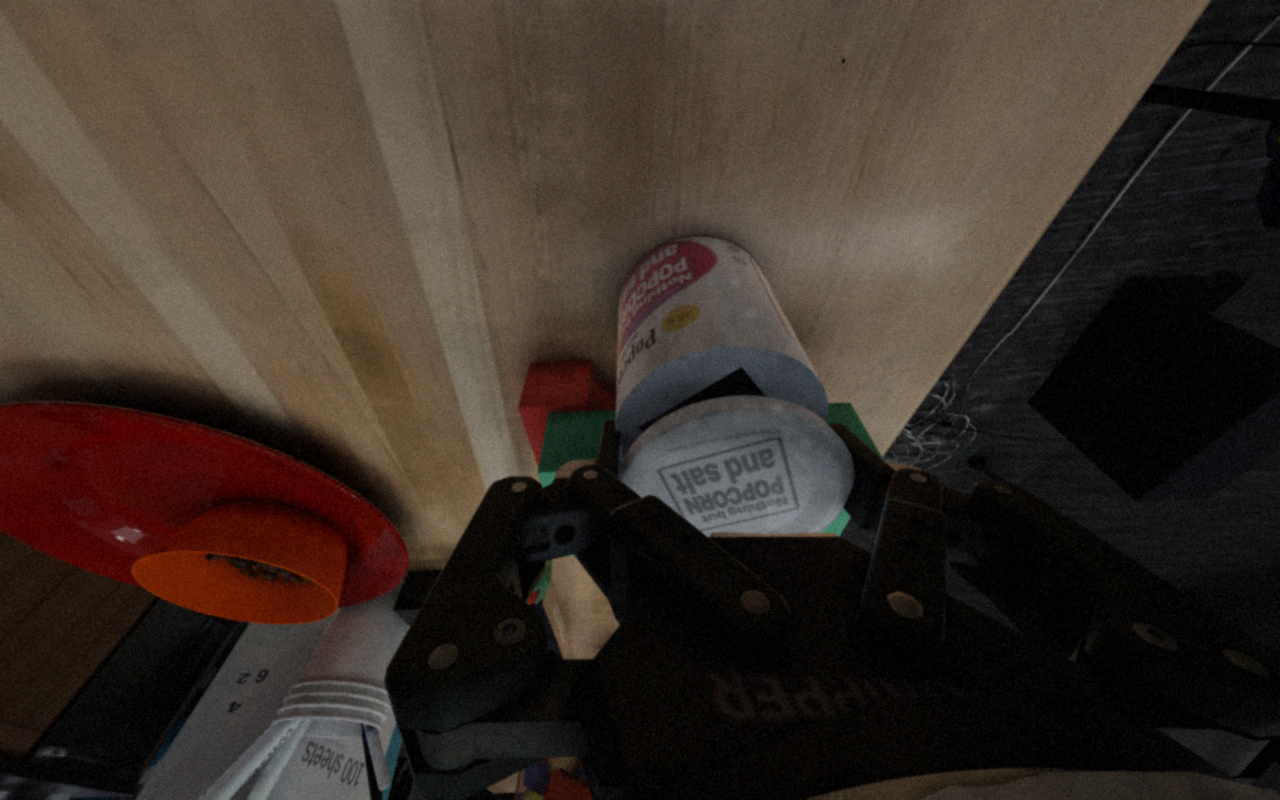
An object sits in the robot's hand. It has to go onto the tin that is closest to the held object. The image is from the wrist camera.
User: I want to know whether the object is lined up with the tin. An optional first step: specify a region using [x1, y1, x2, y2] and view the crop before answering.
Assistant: [530, 260, 940, 670]
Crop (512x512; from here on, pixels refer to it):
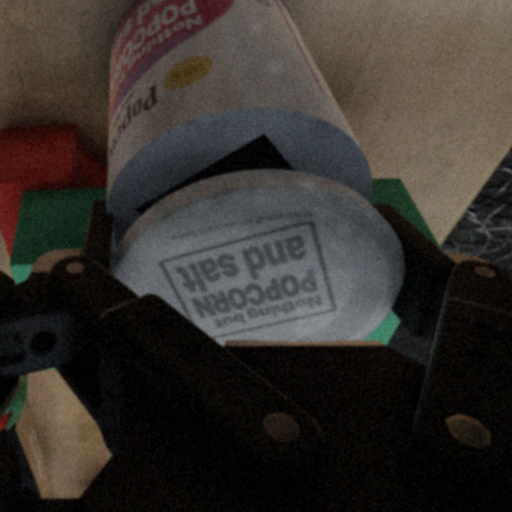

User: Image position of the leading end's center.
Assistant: [248, 279]

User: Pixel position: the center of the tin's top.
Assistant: [237, 215]

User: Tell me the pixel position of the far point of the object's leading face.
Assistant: [267, 357]

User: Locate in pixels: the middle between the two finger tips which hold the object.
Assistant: [233, 215]

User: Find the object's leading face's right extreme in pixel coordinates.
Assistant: [393, 252]

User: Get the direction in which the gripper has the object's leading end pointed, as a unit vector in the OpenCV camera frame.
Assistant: [0.00, -0.60, 0.80]

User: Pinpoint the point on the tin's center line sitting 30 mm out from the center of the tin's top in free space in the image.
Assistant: [258, 306]

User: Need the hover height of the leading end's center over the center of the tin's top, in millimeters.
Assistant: 12.9 mm

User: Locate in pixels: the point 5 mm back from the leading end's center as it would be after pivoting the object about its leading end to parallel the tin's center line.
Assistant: [252, 294]

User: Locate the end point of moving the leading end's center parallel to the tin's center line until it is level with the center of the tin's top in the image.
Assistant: [240, 243]

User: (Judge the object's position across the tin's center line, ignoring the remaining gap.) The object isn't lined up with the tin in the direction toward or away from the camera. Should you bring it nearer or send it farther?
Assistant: Nearer

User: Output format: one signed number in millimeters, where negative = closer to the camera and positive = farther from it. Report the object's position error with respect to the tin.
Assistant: 12.9

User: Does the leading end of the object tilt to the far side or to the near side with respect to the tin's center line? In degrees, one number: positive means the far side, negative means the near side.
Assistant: 6

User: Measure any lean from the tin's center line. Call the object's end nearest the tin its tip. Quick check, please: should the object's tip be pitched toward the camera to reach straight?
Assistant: Yes

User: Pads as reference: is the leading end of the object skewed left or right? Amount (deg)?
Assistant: 0 degrees

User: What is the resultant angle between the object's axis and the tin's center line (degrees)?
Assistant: 6 degrees
